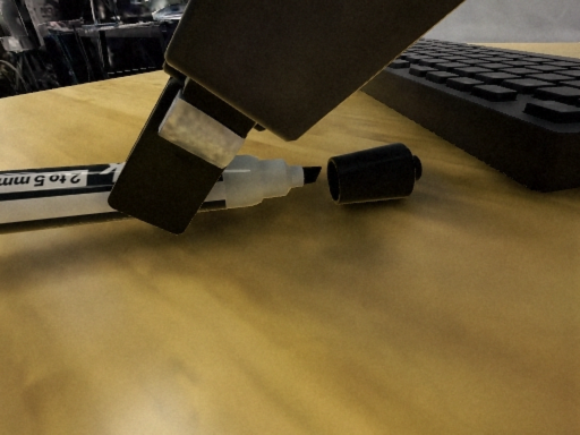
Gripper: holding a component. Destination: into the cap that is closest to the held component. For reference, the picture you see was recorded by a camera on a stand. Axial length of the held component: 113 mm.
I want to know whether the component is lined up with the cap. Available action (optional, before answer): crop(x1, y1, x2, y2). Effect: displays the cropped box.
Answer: crop(230, 110, 380, 260)
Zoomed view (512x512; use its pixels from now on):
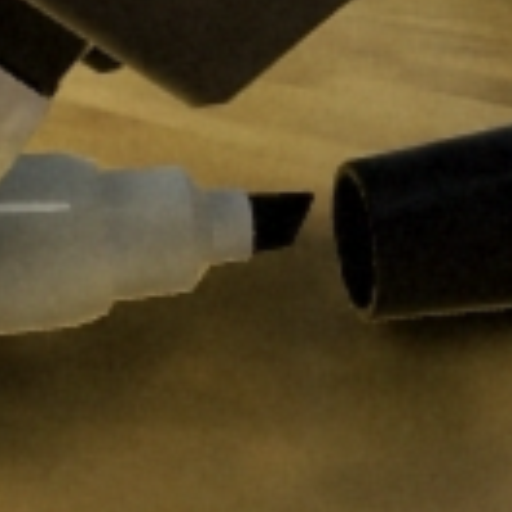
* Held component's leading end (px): (313, 208)
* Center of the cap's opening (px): (353, 242)
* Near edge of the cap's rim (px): (372, 240)
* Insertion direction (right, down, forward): [0.98, -0.17, 0.12]
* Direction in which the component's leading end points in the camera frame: [0.98, -0.11, 0.17]
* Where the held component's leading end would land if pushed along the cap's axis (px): (341, 204)
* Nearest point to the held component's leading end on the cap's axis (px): (325, 247)

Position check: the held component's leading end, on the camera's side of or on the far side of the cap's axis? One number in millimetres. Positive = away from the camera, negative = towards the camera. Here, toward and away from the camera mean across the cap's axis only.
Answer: 2.7

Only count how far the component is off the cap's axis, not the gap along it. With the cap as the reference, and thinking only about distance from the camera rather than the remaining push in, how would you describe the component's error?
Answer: Further from the camera than the target

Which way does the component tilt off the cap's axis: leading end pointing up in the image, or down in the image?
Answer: Down
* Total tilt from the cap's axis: 5°
